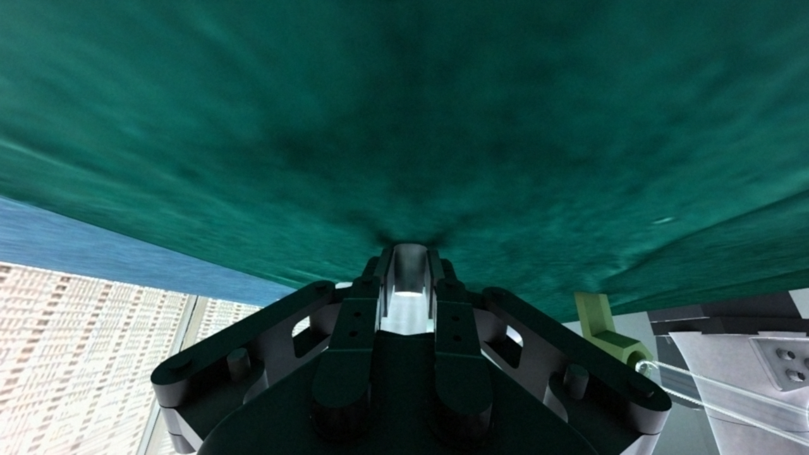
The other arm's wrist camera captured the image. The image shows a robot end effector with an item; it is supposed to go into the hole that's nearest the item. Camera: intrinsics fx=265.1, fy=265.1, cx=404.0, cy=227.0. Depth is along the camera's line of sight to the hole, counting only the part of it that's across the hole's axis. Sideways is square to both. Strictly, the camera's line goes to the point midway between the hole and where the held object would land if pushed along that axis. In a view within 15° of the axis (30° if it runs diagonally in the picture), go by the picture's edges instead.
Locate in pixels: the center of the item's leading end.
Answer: (638, 367)

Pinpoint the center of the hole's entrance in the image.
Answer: (636, 364)

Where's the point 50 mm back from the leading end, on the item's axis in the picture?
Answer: (726, 398)

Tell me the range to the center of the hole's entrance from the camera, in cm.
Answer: 32.6 cm

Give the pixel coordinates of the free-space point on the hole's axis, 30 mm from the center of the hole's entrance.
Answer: (679, 382)

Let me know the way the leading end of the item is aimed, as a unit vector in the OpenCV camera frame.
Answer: [-0.27, 0.11, 0.96]

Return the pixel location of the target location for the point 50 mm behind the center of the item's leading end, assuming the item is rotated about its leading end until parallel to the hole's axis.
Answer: (724, 404)

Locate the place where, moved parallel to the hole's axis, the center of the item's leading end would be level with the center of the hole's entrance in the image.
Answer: (624, 361)

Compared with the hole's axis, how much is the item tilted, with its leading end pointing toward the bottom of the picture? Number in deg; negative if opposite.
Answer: 4

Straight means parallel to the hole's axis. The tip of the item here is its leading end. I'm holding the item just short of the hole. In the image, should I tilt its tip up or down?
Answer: Up

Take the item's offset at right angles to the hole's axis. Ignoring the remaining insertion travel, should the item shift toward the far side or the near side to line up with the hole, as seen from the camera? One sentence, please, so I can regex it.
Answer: It should shift toward the far side.

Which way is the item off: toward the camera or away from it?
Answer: Toward the camera, 13 mm.

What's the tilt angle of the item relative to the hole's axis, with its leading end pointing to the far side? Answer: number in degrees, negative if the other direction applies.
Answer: -1
